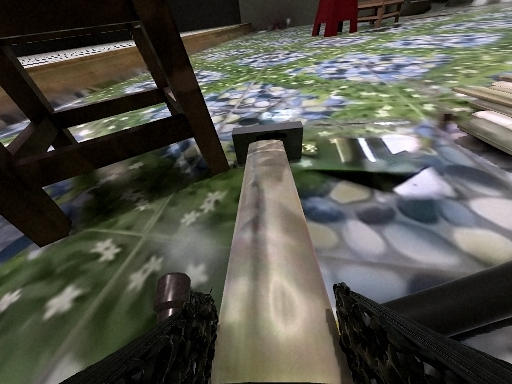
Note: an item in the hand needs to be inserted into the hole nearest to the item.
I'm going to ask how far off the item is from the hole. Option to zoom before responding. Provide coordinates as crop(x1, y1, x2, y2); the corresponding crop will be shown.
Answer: crop(200, 80, 360, 240)
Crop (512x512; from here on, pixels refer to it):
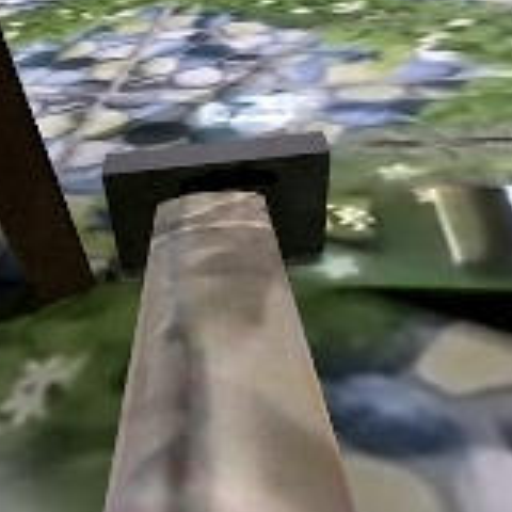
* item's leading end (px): (209, 202)
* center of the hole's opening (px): (227, 179)
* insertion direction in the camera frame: [0.00, -0.68, 0.73]
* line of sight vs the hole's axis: 26°
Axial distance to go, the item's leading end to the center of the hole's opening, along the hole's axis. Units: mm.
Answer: Hard to tell from this far: probably 21 to 52 mm. A closer look would settle it.
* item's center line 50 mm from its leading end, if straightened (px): (214, 267)
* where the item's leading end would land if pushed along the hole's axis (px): (207, 169)
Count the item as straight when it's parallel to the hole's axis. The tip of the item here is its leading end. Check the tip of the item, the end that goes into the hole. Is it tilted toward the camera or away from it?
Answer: Away from it
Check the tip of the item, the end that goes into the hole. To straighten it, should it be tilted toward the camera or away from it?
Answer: Toward the camera
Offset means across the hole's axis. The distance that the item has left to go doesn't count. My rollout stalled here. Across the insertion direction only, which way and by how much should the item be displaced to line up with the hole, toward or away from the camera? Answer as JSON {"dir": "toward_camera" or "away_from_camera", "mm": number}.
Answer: {"dir": "away_from_camera", "mm": 6.2}
